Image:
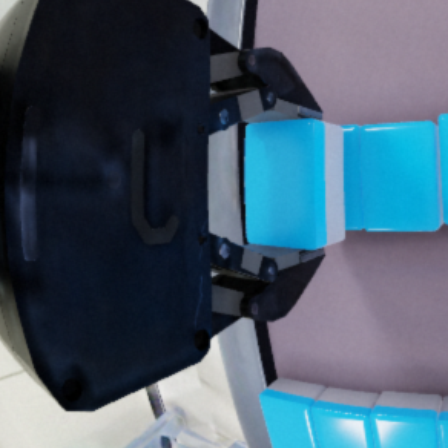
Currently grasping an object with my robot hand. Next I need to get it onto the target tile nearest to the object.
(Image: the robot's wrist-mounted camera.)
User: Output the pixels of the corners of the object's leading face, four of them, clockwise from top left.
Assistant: (279, 130), (344, 125), (346, 240), (280, 235)
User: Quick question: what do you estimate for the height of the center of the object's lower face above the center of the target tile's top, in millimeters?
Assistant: 12.7 mm
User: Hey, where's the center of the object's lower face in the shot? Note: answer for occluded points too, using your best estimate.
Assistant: (310, 183)
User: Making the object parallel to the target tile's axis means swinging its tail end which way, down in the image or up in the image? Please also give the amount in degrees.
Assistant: down, 1°
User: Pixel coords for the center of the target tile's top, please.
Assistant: (325, 178)
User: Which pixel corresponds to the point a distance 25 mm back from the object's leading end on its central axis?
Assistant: (278, 184)
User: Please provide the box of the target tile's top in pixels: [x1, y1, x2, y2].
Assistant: [293, 124, 362, 231]
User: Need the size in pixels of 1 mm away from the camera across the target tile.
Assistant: 1.8
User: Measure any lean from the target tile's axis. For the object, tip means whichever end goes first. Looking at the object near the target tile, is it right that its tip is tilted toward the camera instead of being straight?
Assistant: Yes
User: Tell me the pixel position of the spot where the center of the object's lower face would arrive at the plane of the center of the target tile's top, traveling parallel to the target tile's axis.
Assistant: (322, 182)
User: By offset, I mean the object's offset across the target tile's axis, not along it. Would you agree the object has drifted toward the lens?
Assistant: No
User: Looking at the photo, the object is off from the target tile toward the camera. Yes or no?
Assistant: No
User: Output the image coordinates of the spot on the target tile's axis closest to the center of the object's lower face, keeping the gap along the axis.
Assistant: (313, 178)
